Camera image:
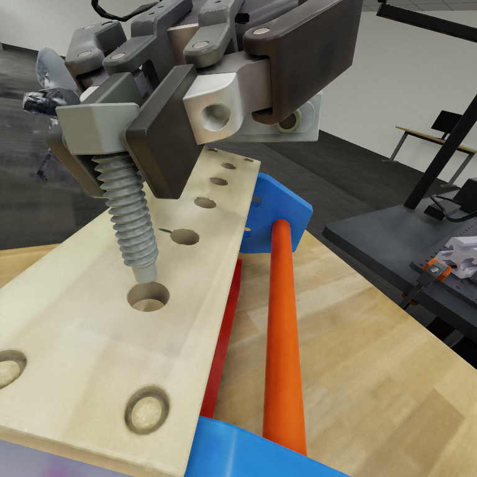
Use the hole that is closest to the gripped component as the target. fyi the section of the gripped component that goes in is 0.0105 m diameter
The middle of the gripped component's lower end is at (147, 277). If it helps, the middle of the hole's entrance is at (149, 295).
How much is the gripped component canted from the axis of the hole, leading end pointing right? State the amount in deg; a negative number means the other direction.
+13.6
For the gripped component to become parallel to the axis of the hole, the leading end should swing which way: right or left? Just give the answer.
Left
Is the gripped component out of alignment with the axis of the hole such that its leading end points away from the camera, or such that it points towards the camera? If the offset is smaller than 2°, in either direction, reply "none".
Towards
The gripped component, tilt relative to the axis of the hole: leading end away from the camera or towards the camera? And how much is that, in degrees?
Towards, 11.2°
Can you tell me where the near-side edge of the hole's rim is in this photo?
(148, 311)
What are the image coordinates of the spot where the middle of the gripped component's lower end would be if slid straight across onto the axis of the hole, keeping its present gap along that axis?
(149, 278)
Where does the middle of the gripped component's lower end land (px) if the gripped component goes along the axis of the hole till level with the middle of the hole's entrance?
(146, 294)
